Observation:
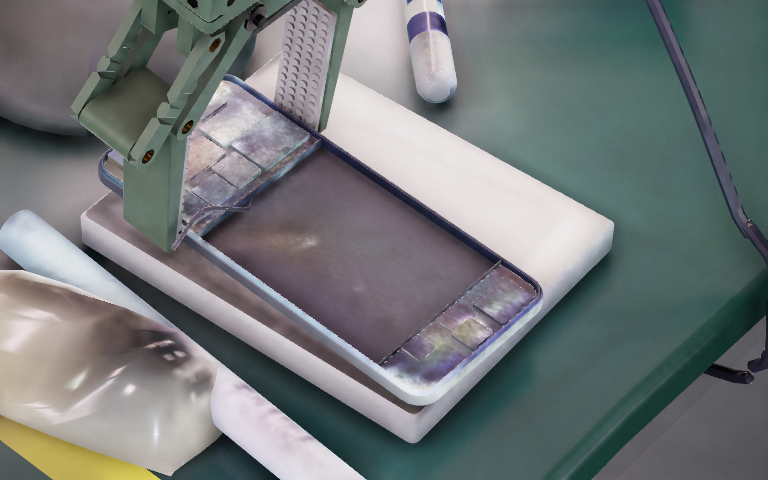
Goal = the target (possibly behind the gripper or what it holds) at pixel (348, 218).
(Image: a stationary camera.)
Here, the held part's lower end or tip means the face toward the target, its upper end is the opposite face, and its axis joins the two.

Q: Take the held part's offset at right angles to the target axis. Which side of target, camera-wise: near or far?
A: Near.

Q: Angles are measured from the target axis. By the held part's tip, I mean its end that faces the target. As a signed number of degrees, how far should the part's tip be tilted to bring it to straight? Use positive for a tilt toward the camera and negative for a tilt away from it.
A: +2°

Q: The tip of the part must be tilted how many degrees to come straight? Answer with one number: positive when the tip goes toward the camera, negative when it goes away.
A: +2°

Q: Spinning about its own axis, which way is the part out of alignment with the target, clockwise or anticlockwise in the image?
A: It's out clockwise.

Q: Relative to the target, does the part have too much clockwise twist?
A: Yes.

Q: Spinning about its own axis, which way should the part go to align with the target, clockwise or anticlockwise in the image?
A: It should go anticlockwise.

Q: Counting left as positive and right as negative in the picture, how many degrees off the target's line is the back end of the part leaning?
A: -2°

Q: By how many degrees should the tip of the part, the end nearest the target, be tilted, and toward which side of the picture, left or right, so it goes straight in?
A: 2° to the right

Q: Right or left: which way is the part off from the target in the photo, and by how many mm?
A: Left, 11.9 mm

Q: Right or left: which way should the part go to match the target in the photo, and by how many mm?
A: Right, 11.9 mm
